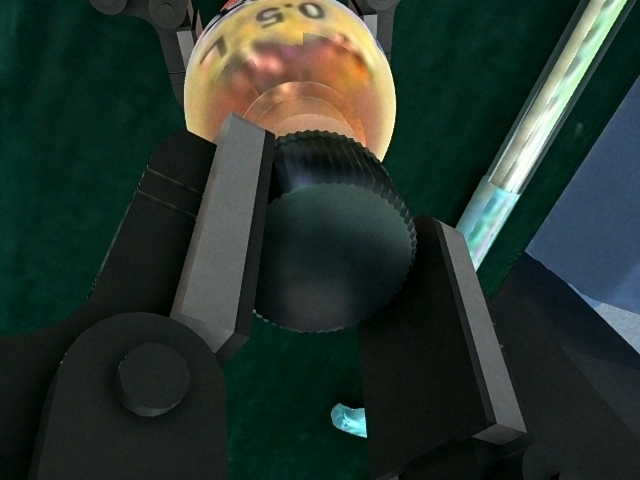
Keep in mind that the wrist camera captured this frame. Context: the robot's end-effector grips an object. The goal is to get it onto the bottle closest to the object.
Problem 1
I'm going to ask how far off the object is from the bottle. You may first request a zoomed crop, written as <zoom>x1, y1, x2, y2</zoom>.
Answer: <zoom>190, 60, 440, 310</zoom>
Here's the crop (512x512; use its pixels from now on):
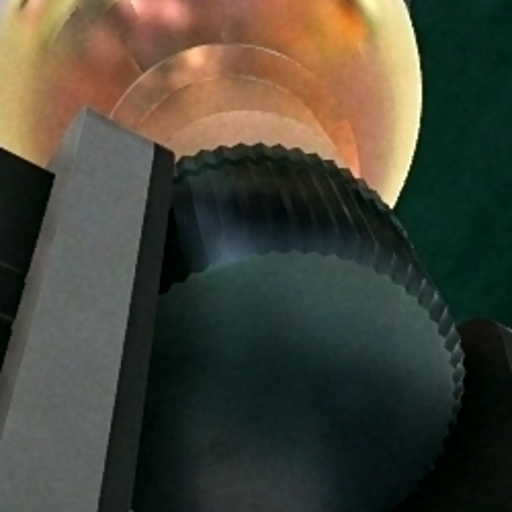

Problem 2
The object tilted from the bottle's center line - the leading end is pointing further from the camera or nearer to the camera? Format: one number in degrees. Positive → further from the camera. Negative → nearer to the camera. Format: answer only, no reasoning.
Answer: -3

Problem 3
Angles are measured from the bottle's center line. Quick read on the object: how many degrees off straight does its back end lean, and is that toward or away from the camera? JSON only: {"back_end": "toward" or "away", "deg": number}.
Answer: {"back_end": "away", "deg": 3}

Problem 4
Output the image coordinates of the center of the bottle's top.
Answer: (245, 232)

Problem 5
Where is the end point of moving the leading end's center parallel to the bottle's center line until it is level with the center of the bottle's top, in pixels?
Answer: (228, 236)

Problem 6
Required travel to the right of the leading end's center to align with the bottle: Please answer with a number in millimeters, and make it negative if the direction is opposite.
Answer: 1.8

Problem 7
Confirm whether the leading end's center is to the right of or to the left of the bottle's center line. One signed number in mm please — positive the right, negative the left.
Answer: -1.8

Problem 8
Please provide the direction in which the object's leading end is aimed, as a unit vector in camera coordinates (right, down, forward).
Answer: [-0.14, -0.51, 0.85]

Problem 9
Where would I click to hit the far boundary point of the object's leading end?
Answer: (285, 443)

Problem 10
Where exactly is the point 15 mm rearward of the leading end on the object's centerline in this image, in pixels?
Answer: (272, 404)

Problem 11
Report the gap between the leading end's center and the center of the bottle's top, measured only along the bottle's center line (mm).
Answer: 17.8 mm

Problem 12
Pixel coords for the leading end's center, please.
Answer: (247, 309)
